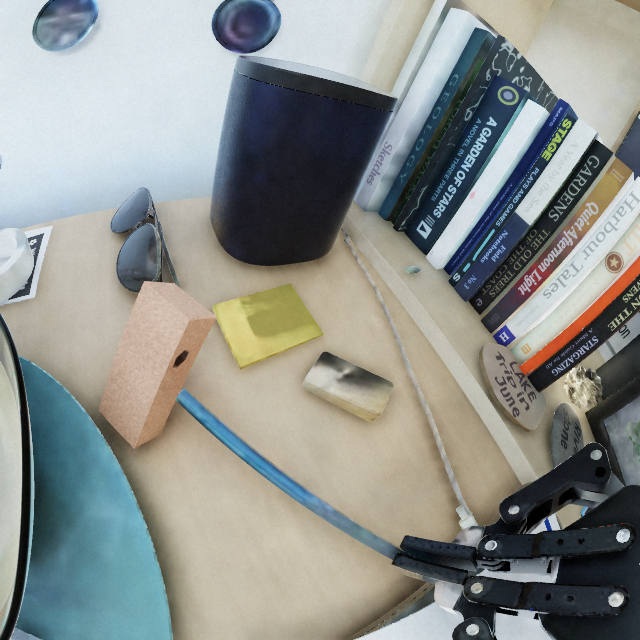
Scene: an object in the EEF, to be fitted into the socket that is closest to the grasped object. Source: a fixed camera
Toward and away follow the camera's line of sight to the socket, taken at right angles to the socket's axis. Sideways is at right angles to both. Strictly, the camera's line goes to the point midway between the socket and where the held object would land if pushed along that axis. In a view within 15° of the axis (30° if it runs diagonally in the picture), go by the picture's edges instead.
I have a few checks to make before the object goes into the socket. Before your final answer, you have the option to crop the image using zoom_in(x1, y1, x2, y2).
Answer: zoom_in(130, 330, 240, 440)
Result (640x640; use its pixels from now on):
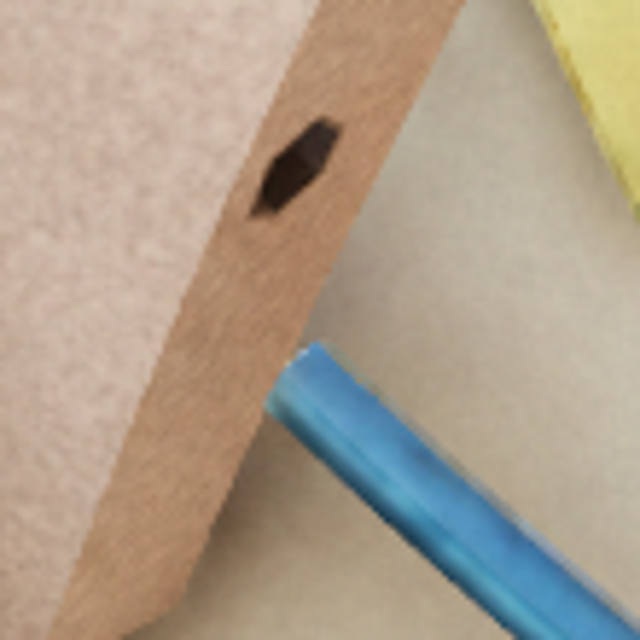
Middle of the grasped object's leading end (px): [295, 368]
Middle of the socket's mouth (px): [296, 167]
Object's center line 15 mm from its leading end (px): [434, 500]
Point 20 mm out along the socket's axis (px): [484, 324]
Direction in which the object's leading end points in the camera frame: [-0.77, -0.63, 0.06]
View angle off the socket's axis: 66 deg
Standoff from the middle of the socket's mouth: 9.1 mm
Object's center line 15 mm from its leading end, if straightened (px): [437, 490]
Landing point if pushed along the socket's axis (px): [215, 296]
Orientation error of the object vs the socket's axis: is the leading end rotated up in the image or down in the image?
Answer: Up
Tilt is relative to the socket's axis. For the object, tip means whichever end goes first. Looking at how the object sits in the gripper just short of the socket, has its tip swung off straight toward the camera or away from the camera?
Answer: Its tip has swung 6° toward the camera.
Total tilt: 7 deg
